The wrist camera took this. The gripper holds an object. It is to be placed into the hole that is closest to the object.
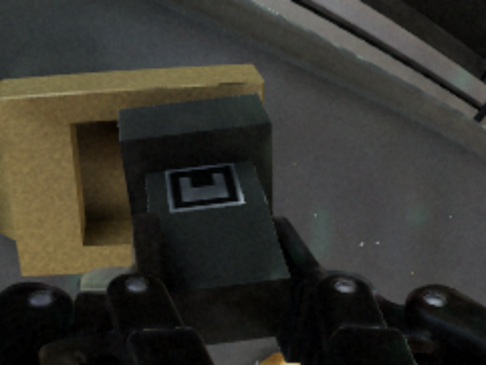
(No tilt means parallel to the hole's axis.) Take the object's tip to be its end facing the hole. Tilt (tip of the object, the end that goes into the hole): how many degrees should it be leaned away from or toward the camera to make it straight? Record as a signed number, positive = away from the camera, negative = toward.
8.4°

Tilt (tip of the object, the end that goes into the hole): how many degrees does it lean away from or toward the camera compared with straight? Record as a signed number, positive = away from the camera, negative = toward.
-8.4°

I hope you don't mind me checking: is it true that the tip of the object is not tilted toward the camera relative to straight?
No

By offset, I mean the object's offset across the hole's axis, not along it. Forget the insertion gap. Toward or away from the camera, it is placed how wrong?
Too much toward the camera

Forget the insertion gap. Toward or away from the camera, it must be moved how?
Away from the camera

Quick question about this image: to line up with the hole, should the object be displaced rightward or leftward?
It should be displaced leftward.

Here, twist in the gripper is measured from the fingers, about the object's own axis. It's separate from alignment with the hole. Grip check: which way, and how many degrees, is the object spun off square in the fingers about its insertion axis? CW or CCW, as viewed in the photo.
CCW 10.4°

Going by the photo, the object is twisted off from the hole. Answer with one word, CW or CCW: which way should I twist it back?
CW
